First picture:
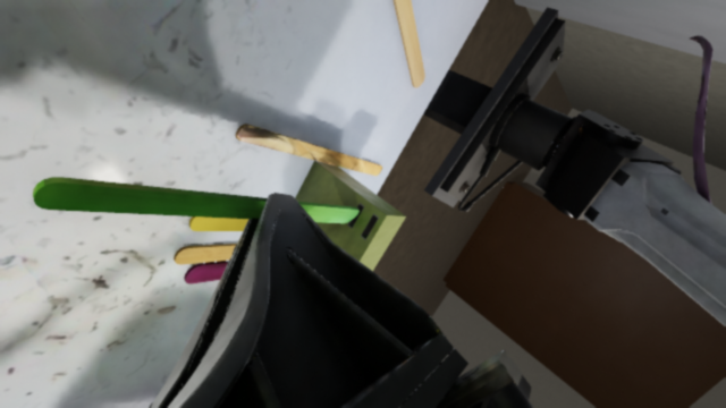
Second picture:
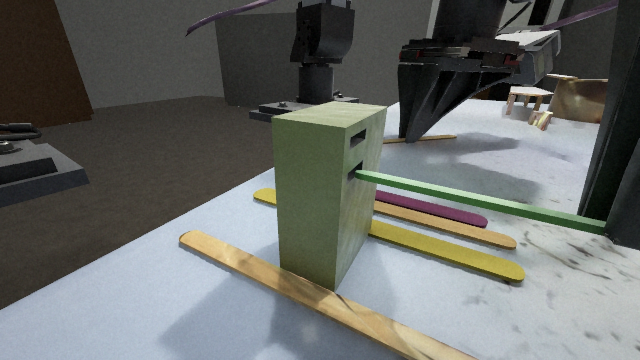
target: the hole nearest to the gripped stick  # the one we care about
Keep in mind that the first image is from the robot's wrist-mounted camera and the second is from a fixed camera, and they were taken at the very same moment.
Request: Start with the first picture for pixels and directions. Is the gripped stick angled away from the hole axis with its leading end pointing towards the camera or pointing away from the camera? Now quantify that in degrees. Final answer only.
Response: Away, 1 deg

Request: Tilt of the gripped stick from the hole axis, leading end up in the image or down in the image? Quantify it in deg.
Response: Down, 1 deg

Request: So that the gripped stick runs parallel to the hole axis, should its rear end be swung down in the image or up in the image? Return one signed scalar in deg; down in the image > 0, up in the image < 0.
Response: 1

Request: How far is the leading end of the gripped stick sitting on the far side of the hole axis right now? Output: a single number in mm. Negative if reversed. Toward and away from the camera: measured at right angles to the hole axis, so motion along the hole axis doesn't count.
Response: 1

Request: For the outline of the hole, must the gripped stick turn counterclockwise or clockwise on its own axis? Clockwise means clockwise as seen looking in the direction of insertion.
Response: Counterclockwise
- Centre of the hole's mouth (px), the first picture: [355, 215]
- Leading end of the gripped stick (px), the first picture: [354, 215]
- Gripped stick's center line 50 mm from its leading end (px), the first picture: [293, 211]
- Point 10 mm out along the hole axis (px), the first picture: [345, 215]
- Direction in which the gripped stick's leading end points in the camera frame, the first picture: [0.51, 0.07, 0.86]
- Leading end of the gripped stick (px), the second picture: [356, 172]
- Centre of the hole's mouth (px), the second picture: [355, 171]
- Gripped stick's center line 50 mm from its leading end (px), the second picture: [552, 216]
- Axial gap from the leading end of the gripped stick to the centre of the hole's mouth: 0 mm
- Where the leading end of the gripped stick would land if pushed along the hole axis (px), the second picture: [355, 172]
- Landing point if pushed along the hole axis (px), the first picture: [354, 215]

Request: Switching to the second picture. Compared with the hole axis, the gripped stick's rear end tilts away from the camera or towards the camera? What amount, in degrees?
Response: Towards, 2 deg

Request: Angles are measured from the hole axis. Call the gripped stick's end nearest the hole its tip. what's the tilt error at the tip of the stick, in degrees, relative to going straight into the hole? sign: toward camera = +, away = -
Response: -2°
